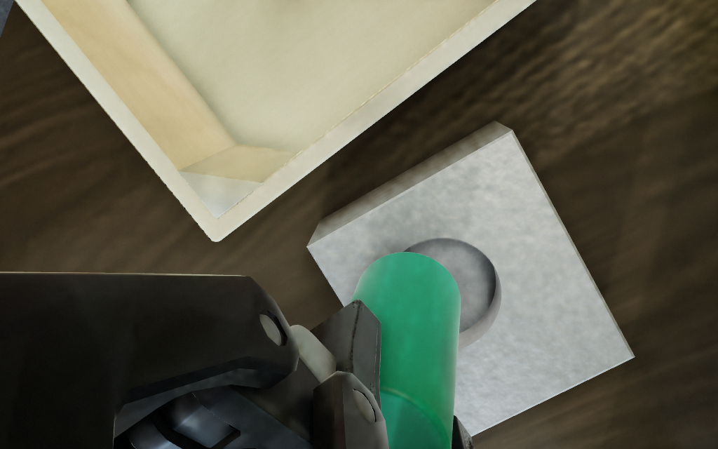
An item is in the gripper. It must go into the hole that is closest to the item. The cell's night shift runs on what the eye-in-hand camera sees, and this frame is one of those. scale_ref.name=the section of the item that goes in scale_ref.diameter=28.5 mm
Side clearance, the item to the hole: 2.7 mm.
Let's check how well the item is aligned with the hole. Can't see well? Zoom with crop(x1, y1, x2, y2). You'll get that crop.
crop(210, 89, 570, 449)
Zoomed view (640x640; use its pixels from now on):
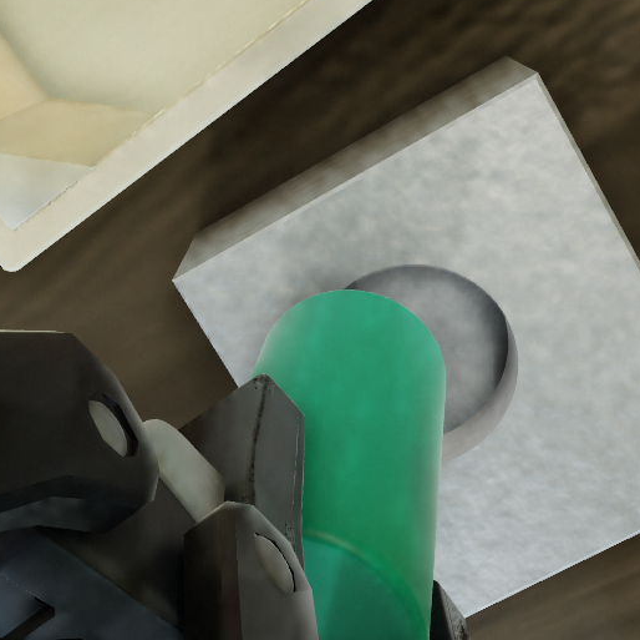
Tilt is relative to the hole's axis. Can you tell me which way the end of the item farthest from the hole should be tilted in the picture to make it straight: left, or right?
Right
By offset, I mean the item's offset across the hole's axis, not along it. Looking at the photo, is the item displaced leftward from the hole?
Yes
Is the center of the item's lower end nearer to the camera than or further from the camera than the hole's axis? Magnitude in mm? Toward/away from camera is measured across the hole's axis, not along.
3 mm nearer
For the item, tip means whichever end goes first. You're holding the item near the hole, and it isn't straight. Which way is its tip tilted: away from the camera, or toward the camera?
toward
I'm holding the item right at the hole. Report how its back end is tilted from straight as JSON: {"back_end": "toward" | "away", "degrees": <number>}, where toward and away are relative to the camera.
{"back_end": "away", "degrees": 6.2}
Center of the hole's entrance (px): x=411, y=368
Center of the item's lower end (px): x=351, y=374
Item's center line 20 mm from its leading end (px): x=335, y=441
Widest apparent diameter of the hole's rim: 213 px
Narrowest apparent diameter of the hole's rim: 202 px
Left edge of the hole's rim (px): x=304, y=379
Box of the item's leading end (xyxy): [260, 287, 446, 456]
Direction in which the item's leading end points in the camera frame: [0.18, -0.35, 0.92]
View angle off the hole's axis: 20.0 degrees
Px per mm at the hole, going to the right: 6.3
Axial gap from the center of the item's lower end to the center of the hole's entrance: 9 mm
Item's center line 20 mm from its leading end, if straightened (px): x=354, y=425
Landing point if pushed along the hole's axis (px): x=351, y=354
